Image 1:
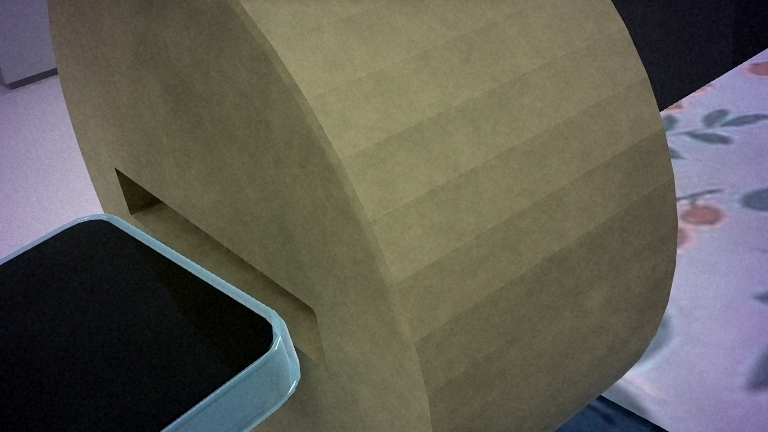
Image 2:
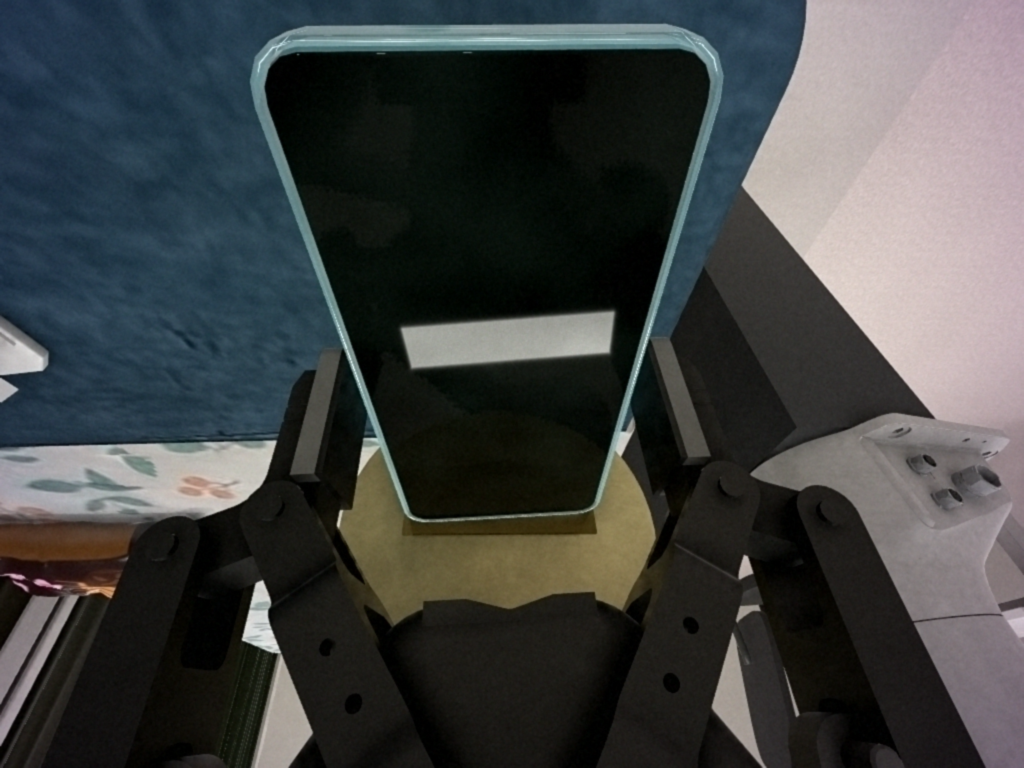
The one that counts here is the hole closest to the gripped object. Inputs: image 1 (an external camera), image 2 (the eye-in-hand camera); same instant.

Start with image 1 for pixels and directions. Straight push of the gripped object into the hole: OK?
Not yet. Tilt the gripped object's back end 6° toward the top of the picture, pivoting on its leading end. Move the gripped object 3.1 mm toward the top of the picture and 2.8 mm to the near side. Then push it straight in.
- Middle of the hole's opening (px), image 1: (203, 253)
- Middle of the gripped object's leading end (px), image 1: (193, 276)
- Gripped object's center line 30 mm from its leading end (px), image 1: (49, 368)
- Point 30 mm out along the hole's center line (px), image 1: (50, 328)
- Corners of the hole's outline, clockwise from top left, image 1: (114, 166), (314, 310), (328, 372), (130, 215)
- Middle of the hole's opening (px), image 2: (500, 520)
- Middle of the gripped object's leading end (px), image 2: (502, 507)
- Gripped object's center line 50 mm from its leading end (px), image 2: (501, 433)
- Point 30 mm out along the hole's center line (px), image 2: (505, 486)
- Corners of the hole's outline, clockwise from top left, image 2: (405, 505), (592, 505), (597, 534), (401, 535)
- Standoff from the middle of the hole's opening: 3.0 mm
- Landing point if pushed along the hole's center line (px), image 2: (502, 510)
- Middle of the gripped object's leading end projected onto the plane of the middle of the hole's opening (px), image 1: (207, 269)
